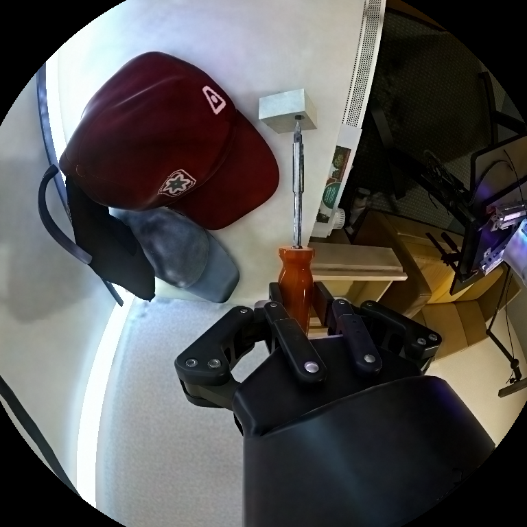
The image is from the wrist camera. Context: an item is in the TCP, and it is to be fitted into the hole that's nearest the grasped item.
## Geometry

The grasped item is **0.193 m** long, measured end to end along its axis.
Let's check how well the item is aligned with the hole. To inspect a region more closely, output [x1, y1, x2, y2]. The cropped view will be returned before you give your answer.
[240, 90, 340, 190]
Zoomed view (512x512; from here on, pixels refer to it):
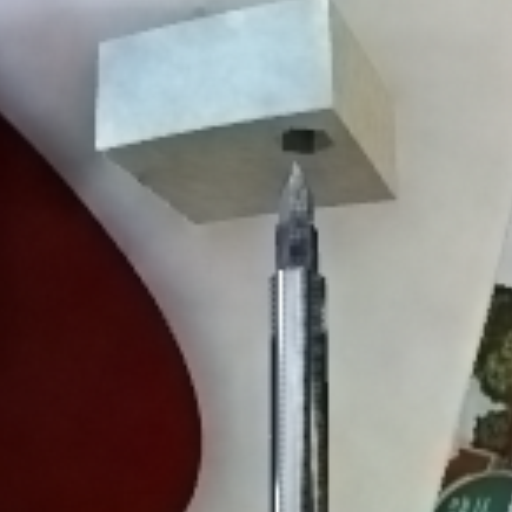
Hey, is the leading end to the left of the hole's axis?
yes
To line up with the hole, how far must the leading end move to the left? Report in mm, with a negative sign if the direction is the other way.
-2
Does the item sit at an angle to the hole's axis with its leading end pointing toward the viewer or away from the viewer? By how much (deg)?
0°
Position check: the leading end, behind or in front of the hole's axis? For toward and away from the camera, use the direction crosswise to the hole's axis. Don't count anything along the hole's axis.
in front
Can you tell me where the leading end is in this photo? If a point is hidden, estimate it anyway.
(294, 164)
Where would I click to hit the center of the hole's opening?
(303, 141)
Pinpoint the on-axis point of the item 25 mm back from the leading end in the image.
(298, 298)
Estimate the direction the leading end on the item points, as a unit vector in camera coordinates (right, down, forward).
[0.01, -0.98, -0.21]
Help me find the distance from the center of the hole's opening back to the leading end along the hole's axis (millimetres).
6
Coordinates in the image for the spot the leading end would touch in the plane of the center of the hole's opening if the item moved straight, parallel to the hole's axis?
(293, 135)
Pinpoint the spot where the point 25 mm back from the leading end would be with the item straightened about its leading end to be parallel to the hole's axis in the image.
(296, 298)
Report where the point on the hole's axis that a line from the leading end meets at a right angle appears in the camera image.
(304, 170)
